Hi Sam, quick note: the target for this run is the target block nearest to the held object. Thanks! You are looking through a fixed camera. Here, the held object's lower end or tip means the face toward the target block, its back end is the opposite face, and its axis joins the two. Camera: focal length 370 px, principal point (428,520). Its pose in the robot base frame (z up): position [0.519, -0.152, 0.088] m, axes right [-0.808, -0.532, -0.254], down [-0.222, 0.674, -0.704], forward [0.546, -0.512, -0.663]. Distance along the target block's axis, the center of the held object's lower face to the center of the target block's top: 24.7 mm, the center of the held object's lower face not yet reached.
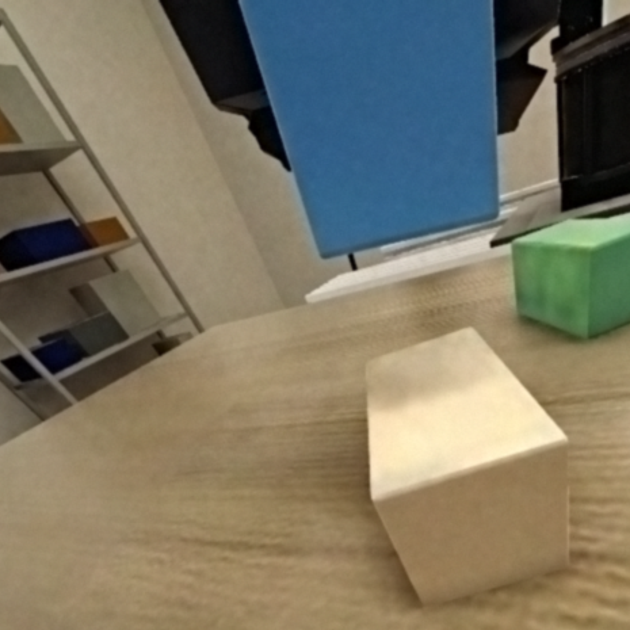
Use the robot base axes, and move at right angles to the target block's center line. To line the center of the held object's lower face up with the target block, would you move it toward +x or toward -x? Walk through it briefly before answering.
Move to the right ≈ -1.6 mm, along [-0.79, -0.61, 0.00]
Move further from the camera ≈ -21.7 mm, along [0.61, -0.79, 0.00]
x: -1.6 × -0.79 + -21.7 × 0.61 = -12.0 mm
=> -x
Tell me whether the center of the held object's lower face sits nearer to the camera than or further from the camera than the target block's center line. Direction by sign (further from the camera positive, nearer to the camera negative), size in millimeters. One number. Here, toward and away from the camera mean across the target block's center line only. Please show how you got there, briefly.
Lower end at (403,223), target block at (435,386)
Gap along the axis ≈ 24.7 mm
Pushed straight on, it lands at (433,348)
Its miss has a component of 36.0 px further from the camera
Scale that way ≈ 1.66 px/mm
Offset = 36.0 / 1.66 = 21.7 mm
=> 21.7
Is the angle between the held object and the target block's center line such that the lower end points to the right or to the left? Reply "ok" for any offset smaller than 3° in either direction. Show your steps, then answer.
Lower end at (403,223)
20 mm back along its center line: (376,70)
If it were straight, that would be at (367,73)
The difference has a component of 10.0 px to the right
At about 6.21 px/mm, that's 10.0 / 6.21 = 1.6 mm
Its back end leans asin(1.6 / 20) = 5° that way, so its lower end points to the left
=> left
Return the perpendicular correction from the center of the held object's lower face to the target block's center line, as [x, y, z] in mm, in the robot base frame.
[-12.1, 18.1, 0.0]
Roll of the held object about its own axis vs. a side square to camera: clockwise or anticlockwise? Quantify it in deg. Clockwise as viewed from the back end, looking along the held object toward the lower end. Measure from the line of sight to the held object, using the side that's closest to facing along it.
1° clockwise
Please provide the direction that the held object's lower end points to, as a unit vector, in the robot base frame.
[0.07, 0.05, -1.00]
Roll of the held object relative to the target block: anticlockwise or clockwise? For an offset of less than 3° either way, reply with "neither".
clockwise
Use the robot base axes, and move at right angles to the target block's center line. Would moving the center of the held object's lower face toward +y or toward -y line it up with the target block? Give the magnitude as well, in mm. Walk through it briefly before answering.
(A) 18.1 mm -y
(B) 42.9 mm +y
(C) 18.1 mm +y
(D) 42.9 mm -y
Move to the right ≈ -1.6 mm, along [-0.79, -0.61, 0.00]
Move further from the camera ≈ -21.7 mm, along [0.61, -0.79, 0.00]
y: -1.6 × -0.61 + -21.7 × -0.79 = 18.1 mm
=> C
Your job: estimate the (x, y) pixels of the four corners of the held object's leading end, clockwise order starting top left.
(309,263), (350,226), (457,200), (502,219)
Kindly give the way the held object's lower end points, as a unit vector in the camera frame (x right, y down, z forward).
[0.18, 0.72, 0.67]
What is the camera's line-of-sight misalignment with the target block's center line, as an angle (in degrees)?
67
